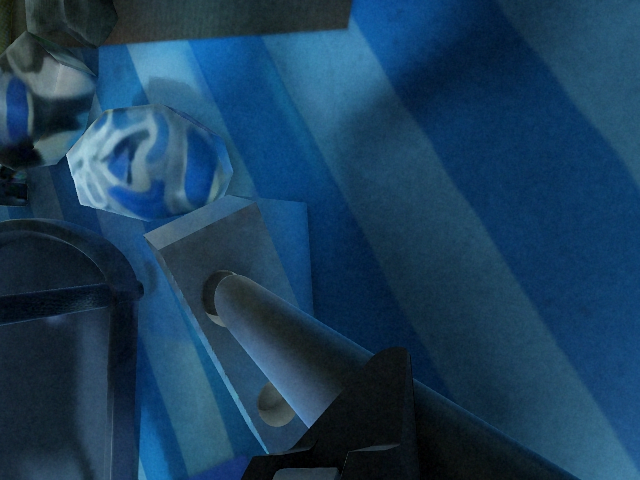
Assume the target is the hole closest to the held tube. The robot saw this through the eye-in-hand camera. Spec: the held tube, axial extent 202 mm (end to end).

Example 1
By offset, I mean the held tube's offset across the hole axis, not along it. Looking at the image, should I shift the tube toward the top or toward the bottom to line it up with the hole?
Shift it toward the bottom of the image.
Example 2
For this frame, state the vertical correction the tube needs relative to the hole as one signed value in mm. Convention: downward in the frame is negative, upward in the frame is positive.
-2 mm
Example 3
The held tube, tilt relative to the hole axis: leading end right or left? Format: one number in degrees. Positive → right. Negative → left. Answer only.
7
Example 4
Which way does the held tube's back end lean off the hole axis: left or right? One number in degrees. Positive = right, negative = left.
-7
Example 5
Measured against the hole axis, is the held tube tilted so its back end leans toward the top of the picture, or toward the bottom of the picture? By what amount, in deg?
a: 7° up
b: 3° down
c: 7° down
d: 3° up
a
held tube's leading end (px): (241, 305)
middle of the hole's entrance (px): (227, 299)
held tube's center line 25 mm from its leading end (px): (255, 317)
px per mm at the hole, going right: 1.9
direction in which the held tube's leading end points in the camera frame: [-0.42, -0.07, 0.90]
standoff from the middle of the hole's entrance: 16 mm
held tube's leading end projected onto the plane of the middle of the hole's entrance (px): (230, 295)
